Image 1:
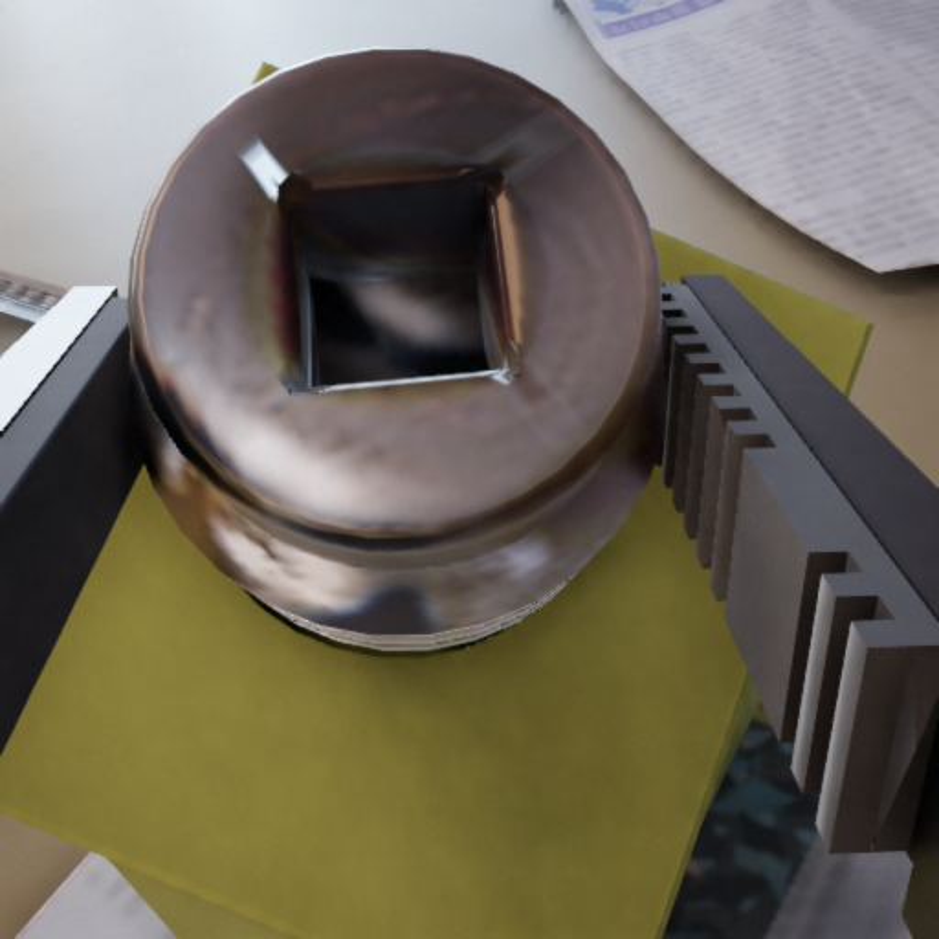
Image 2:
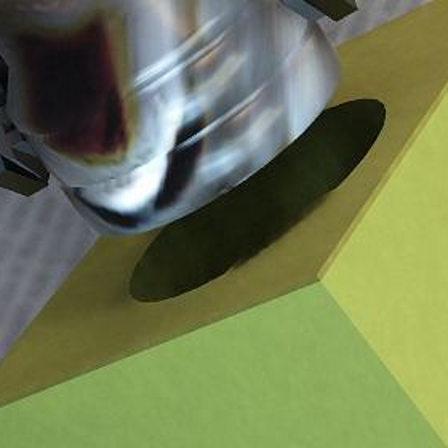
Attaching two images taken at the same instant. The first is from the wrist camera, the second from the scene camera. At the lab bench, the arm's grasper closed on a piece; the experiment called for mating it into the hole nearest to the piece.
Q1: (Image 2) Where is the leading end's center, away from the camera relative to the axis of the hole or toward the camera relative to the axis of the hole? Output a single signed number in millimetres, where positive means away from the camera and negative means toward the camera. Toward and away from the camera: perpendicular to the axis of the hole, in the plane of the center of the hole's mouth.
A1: 0.8
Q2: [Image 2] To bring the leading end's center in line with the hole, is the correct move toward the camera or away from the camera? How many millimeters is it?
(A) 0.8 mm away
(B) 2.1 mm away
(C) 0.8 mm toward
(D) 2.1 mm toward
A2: C
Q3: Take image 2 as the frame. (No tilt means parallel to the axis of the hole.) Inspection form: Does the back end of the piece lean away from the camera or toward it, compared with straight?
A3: The back end leans 3° toward the camera.
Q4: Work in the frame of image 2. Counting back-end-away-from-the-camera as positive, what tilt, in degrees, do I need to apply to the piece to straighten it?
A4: 3 degrees
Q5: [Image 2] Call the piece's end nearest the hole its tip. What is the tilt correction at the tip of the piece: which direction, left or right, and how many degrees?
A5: Right, 3°
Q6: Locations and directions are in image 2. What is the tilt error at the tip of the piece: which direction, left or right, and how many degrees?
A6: Left, 3°
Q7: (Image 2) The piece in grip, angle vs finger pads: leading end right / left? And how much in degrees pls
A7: 0°
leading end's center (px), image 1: [407, 428]
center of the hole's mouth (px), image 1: [402, 441]
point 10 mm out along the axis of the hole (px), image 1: [406, 419]
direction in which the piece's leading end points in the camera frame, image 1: [-0.03, 0.22, 0.98]
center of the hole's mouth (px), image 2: [255, 198]
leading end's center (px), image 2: [217, 146]
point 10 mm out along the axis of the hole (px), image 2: [214, 144]
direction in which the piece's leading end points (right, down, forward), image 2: [0.52, 0.77, 0.36]
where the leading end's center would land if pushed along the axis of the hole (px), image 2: [255, 196]
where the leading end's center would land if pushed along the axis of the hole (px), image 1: [403, 448]
